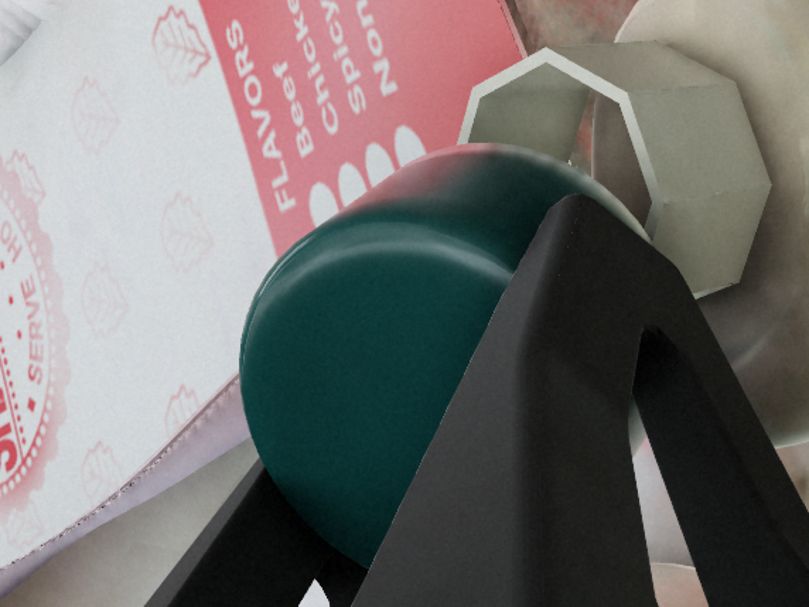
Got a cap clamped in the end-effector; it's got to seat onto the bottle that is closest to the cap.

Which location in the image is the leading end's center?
(503, 318)
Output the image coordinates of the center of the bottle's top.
(548, 193)
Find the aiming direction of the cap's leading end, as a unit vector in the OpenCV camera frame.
[0.34, -0.22, 0.91]
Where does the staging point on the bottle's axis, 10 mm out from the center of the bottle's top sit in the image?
(481, 203)
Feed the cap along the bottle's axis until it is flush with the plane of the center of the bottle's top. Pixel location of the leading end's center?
(578, 301)
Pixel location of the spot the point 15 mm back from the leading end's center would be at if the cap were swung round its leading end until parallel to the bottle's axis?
(390, 342)
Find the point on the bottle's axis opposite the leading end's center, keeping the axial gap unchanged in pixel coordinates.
(473, 205)
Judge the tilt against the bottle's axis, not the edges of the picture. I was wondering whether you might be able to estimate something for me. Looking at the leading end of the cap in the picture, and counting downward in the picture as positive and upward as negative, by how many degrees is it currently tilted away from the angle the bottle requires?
-15°
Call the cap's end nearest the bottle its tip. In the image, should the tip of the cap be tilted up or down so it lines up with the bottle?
down
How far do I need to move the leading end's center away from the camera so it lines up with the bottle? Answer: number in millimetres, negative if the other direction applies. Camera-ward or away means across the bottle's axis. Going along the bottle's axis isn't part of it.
1
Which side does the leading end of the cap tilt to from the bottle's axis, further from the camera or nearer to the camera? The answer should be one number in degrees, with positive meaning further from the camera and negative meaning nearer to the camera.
19
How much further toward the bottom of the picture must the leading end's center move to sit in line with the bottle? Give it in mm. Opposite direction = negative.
-11
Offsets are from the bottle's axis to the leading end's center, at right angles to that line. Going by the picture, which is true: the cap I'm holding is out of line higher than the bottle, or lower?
lower
